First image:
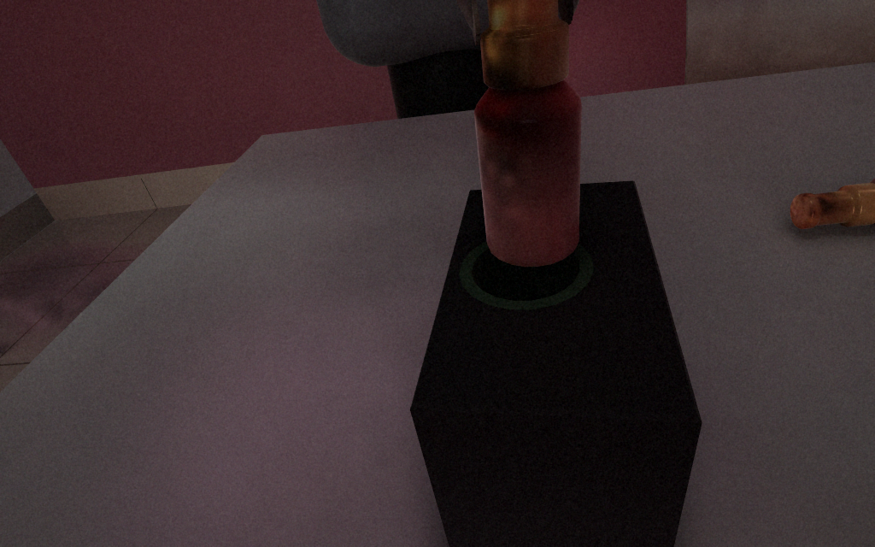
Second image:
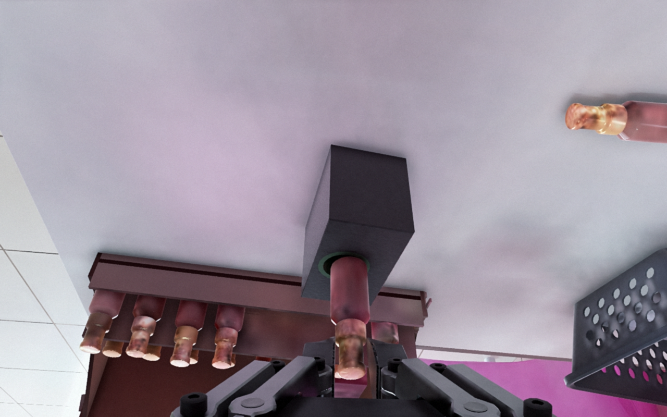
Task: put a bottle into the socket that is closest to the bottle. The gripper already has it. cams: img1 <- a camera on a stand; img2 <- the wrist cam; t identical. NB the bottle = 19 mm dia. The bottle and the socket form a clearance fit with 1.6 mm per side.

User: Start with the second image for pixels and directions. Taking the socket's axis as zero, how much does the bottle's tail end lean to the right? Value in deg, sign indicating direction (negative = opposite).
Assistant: 1
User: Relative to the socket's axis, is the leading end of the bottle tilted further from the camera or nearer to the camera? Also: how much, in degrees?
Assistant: further, 1 deg
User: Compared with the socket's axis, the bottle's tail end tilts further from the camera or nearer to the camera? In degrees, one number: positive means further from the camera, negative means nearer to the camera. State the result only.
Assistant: -1
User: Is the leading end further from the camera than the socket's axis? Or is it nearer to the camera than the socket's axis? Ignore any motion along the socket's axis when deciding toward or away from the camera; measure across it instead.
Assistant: nearer
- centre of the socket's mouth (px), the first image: (524, 266)
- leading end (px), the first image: (532, 247)
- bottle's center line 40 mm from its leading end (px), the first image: (525, 45)
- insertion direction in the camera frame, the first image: [0.15, 0.80, 0.58]
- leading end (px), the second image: (348, 265)
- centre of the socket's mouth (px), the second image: (343, 266)
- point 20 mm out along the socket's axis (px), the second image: (343, 300)
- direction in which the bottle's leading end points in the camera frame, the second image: [-0.01, -0.74, 0.67]
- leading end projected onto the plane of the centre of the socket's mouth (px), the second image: (348, 262)
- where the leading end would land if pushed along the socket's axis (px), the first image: (532, 254)
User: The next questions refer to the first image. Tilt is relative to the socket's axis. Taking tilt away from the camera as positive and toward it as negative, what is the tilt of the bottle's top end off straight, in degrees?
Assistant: +2°
